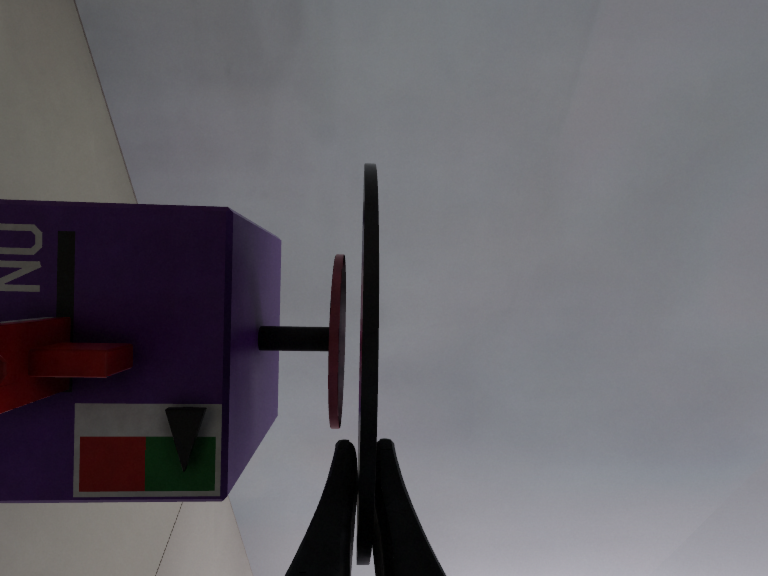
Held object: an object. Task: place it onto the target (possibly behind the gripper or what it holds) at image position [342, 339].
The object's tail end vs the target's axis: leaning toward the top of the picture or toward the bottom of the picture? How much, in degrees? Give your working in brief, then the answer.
Leading end at [360, 349]
10 mm back along its center line: [384, 350]
If it were straight, that would be at [384, 350]
The difference has a component of 0.0 px toward the top of the picture
At about 2.4 px/mm, that's 0.0 / 2.4 = 0.0 mm
Its tail end leans asin(0.0 / 10) = 0° that way
Answer: 0 deg

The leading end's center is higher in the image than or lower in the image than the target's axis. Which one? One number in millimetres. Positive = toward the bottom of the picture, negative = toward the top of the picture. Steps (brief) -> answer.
Leading end at [360, 349], target at [342, 339]
Gap along the axis ≈ 8.6 mm
Pushed straight on, it lands at [339, 349]
Its miss has a component of 10.1 px toward the bottom of the picture
Scale that way ≈ 2.21 px/mm
Offset = 10.1 / 2.21 = 4.6 mm
Answer: 4.6

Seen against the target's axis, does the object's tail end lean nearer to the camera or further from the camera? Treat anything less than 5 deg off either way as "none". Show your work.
If it were straight, the object would be seen about 90° from end-on
It's seen about 90° from end-on
Its tail end leans 90 - 90 = 0°
Answer: none

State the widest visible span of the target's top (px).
173 px

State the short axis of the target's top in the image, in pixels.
7 px

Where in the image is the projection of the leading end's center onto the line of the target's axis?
[360, 339]
